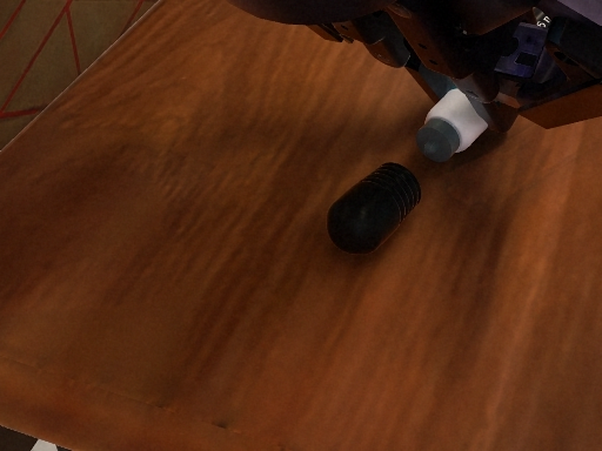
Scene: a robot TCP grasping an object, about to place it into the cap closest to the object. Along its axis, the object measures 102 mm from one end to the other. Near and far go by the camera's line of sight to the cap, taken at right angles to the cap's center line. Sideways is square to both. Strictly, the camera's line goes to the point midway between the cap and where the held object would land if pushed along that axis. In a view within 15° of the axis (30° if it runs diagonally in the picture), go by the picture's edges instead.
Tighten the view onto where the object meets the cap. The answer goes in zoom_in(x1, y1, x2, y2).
zoom_in(330, 80, 500, 250)
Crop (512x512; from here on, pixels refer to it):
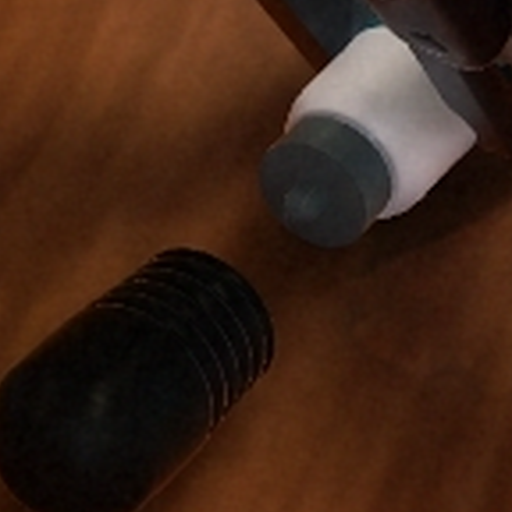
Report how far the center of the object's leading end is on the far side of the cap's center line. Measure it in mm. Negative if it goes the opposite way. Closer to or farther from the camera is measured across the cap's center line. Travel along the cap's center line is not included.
1.9
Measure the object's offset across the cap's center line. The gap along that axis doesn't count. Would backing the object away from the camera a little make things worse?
Yes
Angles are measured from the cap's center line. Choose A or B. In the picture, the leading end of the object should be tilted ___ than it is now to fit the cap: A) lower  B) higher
B
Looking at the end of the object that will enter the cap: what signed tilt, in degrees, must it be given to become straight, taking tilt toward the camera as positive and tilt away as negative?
5°
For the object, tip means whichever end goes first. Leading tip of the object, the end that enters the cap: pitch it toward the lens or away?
Toward the lens
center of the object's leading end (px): (292, 215)
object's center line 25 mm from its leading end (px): (419, 85)
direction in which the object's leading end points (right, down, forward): [-0.61, 0.60, -0.53]
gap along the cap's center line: 20.0 mm
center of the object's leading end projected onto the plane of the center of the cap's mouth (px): (183, 314)
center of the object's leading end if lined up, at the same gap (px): (314, 218)
